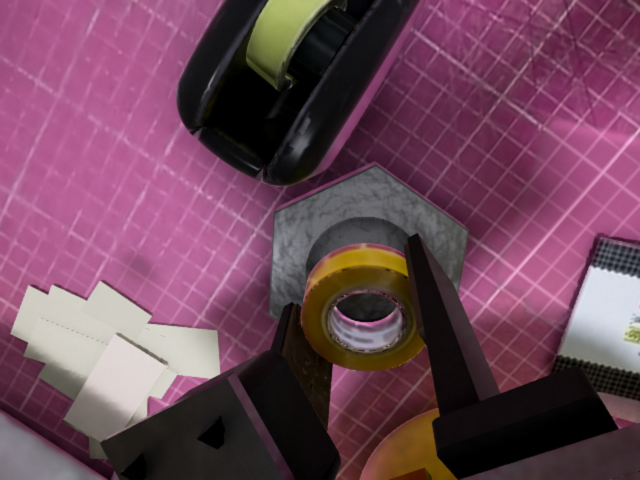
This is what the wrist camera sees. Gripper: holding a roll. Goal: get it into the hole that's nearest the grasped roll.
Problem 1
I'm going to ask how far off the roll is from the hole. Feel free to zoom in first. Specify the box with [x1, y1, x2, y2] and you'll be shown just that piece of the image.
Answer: [240, 140, 510, 410]
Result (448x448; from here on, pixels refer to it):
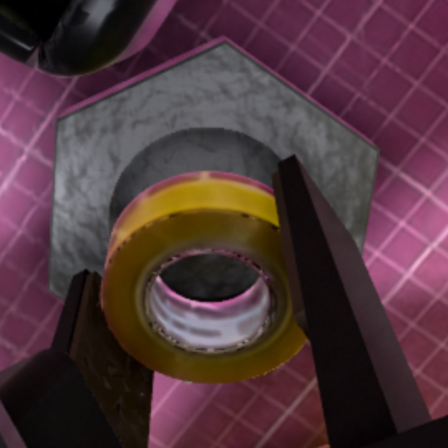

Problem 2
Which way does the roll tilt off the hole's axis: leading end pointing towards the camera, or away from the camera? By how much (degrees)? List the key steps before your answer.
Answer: Leading end at (208, 258)
10 mm back along its center line: (209, 286)
If it were straight, that would be at (209, 276)
The difference has a component of 10.7 px away from the camera
At about 4.42 px/mm, that's 10.7 / 4.42 = 2.4 mm
Its rear end leans asin(2.4 / 10) = 14° that way, so its leading end points towards the camera
=> towards, 14°

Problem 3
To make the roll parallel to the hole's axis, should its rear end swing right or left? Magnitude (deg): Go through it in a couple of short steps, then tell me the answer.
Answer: Leading end at (208, 258)
10 mm back along its center line: (209, 286)
If it were straight, that would be at (209, 276)
The difference has a component of 1.0 px left
At about 4.76 px/mm, that's 1.0 / 4.76 = 0.2 mm
Its rear end leans asin(0.2 / 10) = 1° that way, so its leading end points right
=> right, 1°

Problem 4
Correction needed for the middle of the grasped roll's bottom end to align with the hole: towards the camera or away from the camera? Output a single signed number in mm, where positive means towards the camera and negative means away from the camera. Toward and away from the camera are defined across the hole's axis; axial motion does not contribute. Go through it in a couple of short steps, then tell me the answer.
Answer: Leading end at (208, 258), hole at (206, 223)
Gap along the axis ≈ 13.7 mm
Pushed straight in, it lands at (207, 237)
Its miss has a component of 14.1 px away from the camera
Scale that way ≈ 3.93 px/mm
Offset = 14.1 / 3.93 = 3.6 mm
=> 3.6
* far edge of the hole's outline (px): (210, 314)
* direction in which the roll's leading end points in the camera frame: [0.09, -0.47, 0.88]
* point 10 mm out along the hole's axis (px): (206, 237)
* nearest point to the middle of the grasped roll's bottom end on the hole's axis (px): (207, 243)
